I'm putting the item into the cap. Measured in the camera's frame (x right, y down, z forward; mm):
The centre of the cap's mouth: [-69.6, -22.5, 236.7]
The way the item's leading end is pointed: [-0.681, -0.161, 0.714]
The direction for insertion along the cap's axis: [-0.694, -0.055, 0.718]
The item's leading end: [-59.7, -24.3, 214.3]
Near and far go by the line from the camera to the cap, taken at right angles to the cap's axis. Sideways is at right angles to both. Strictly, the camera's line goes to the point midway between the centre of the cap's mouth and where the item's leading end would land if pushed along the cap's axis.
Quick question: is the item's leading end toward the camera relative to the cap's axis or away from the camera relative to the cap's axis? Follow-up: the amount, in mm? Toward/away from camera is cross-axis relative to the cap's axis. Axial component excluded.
toward, 8.1 mm
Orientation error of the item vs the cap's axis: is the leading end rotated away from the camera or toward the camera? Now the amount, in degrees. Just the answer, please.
away, 1°
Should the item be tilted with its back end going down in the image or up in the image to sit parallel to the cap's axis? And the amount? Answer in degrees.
up, 6°
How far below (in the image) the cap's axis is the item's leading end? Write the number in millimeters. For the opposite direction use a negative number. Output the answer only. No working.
-4.0
